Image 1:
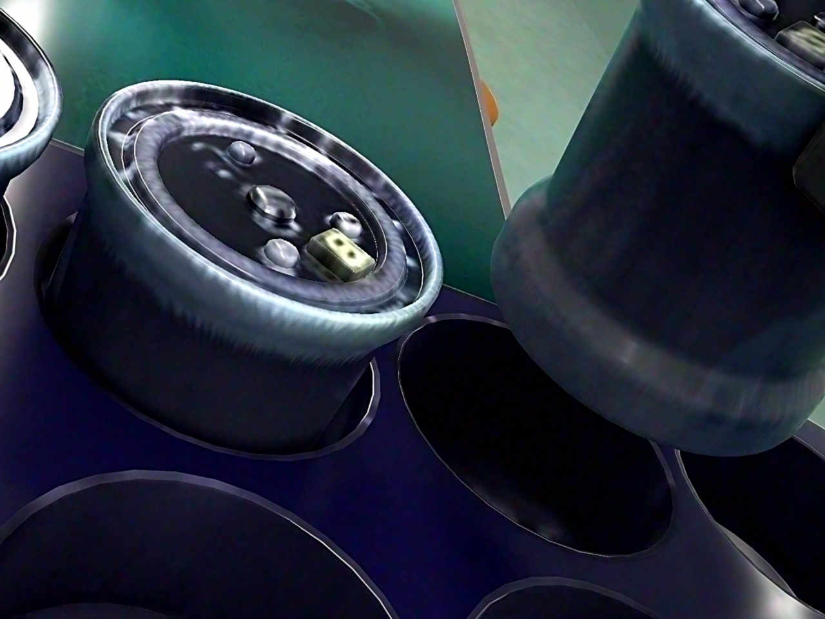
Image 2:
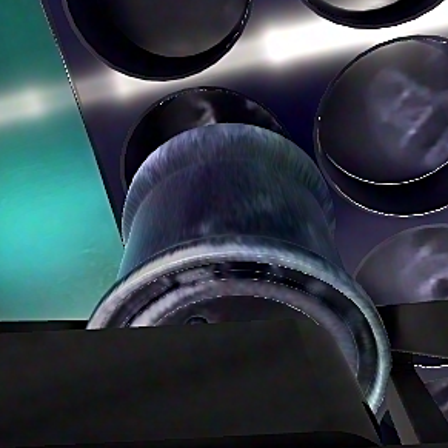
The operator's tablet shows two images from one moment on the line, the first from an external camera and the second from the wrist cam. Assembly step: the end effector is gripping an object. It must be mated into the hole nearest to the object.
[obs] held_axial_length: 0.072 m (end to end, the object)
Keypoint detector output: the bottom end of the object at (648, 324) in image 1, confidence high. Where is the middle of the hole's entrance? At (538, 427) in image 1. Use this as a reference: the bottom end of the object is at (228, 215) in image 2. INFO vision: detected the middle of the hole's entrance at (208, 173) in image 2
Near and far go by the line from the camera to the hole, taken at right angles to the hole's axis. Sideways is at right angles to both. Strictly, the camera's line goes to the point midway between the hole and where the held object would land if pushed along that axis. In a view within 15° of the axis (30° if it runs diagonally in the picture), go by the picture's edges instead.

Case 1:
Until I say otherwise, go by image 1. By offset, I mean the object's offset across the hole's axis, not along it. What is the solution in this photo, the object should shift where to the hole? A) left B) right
A

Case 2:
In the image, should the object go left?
Yes

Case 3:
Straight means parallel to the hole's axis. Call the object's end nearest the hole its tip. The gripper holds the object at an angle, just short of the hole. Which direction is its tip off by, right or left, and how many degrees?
Right, 4 degrees

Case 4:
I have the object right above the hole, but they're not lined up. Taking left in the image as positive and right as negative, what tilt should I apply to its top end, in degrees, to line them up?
-4°

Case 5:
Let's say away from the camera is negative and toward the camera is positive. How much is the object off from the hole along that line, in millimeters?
+12 mm

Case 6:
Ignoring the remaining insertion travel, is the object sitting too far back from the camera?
No.

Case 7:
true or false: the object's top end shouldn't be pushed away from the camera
false

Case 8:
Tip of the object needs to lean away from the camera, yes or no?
No
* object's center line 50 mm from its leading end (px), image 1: (779, 124)
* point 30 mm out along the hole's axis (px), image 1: (611, 332)
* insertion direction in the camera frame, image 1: [-0.48, 0.73, 0.48]
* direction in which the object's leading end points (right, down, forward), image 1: [-0.35, 0.71, 0.61]
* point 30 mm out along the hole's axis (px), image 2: (196, 201)
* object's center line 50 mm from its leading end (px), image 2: (232, 314)
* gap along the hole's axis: 42 mm
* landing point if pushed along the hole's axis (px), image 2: (239, 174)
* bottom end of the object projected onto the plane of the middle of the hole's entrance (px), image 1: (539, 463)
